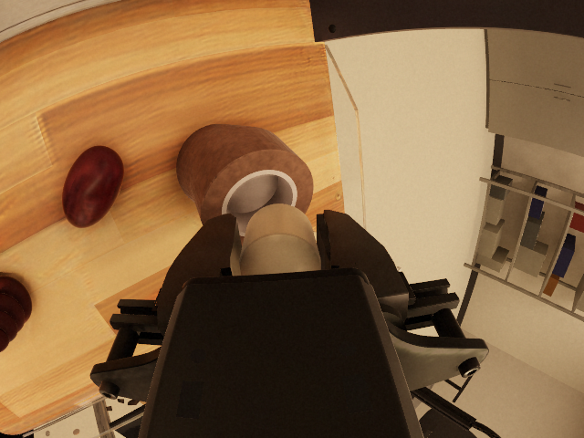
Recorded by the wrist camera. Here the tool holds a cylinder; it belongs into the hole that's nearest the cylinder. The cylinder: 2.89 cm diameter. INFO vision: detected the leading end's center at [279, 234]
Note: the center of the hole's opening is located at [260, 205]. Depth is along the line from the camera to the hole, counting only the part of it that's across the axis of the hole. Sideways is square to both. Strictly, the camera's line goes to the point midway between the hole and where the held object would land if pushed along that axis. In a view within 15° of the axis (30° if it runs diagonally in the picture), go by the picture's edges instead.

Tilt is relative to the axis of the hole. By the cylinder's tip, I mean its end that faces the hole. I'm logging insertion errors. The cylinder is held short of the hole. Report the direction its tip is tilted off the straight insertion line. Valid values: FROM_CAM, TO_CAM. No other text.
FROM_CAM

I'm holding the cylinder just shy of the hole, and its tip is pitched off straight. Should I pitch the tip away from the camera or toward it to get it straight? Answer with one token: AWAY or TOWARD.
TOWARD

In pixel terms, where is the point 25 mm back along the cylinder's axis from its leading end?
[279, 264]

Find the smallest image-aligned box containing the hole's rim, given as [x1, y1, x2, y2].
[226, 174, 292, 233]

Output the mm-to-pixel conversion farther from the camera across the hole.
1.5

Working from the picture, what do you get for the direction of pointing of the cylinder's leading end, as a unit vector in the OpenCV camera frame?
[-0.05, -0.38, 0.93]

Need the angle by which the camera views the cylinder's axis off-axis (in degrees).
25°

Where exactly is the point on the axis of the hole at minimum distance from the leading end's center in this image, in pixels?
[279, 233]

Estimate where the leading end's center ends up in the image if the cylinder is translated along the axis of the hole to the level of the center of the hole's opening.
[261, 206]
